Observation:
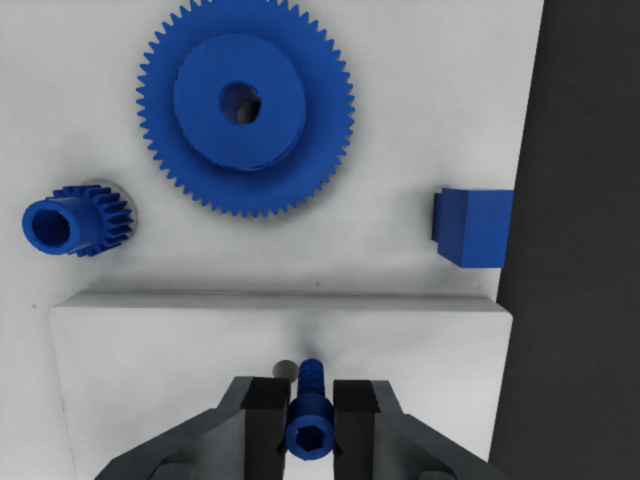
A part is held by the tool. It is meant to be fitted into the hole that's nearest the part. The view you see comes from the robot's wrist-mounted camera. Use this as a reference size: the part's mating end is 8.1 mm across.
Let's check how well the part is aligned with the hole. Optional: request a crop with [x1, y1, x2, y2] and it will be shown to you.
[230, 320, 390, 480]
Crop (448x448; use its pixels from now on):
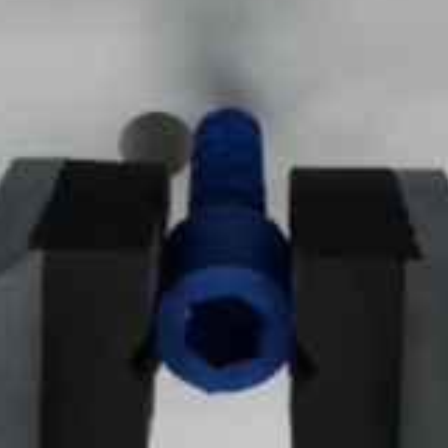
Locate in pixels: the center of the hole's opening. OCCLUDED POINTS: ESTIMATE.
(156, 146)
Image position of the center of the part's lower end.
(227, 136)
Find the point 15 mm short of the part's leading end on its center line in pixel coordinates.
(226, 224)
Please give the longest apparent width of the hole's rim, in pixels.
75
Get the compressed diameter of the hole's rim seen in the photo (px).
66
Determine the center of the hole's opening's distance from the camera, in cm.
11.3 cm
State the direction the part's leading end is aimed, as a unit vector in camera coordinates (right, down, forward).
[-0.02, -0.17, 0.99]
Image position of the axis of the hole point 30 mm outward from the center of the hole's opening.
(129, 367)
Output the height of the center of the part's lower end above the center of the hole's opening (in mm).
2.5
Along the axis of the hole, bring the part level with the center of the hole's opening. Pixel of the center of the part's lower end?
(227, 123)
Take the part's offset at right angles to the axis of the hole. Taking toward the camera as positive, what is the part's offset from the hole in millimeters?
3.4 mm
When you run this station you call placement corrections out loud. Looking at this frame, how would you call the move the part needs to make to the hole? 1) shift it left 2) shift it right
1
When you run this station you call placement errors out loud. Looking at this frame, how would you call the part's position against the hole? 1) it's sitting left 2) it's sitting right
2
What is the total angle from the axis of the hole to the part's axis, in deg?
2.6
